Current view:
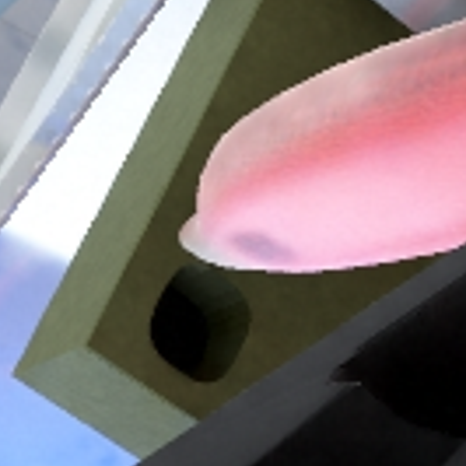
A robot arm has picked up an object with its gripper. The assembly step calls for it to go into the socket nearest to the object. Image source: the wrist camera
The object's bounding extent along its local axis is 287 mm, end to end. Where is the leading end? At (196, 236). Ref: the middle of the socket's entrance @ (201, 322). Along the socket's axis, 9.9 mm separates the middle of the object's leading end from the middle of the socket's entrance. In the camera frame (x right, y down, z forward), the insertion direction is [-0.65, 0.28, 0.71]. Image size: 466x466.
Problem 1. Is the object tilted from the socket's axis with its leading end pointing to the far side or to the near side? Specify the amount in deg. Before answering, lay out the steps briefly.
If it were straight, the object would be seen about 35° from end-on
It's seen about 28° from end-on
Its back end leans 35 - 28 = 7° to the near side, so its leading end points to the far side
Answer: 7 deg to the far side
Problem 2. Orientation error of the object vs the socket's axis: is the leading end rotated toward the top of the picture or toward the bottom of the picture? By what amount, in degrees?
2 deg up
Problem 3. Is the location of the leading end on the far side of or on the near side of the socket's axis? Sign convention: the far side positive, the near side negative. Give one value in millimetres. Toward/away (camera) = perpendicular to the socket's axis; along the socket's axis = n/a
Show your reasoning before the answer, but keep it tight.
Leading end at (196, 236), socket at (201, 322)
Gap along the axis ≈ 9.9 mm
Pushed straight in, it lands at (155, 254)
Its miss has a component of 16.4 px to the near side
Scale that way ≈ 6.67 px/mm
Offset = 16.4 / 6.67 = 2.5 mm
Answer: -2.5
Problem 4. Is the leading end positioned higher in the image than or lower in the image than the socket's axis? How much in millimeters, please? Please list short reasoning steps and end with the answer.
Leading end at (196, 236), socket at (201, 322)
Gap along the axis ≈ 9.9 mm
Pushed straight in, it lands at (155, 254)
Its miss has a component of 80.6 px toward the top of the picture
Scale that way ≈ 7.86 px/mm
Offset = 80.6 / 7.86 = 10.3 mm
Answer: 10.3 mm higher
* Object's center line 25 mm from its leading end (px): (293, 202)
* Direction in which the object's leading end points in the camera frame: [-0.58, 0.21, 0.79]
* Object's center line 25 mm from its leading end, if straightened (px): (310, 186)
